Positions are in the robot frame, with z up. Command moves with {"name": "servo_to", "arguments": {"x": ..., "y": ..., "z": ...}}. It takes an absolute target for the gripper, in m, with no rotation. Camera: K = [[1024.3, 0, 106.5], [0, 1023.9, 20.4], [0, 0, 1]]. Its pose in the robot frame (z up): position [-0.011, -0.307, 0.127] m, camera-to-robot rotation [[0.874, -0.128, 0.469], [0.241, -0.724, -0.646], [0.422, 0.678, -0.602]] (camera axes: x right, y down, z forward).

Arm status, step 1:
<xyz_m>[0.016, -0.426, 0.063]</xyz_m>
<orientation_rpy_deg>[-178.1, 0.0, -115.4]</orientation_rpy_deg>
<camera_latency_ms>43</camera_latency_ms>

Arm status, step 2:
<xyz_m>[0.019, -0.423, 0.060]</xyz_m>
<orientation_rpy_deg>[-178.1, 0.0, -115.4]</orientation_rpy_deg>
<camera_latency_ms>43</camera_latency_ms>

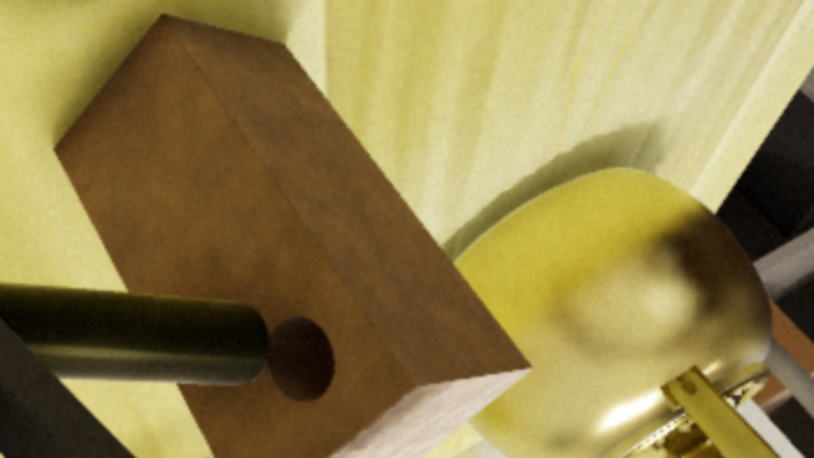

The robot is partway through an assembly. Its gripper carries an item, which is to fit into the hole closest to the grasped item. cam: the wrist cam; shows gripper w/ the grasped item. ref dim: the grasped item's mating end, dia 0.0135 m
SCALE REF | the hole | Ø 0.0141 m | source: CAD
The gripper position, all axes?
[0.019, -0.423, 0.060]

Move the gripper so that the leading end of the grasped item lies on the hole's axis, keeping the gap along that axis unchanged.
{"name": "servo_to", "arguments": {"x": 0.020, "y": -0.422, "z": 0.065}}

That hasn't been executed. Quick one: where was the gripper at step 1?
[0.016, -0.426, 0.063]
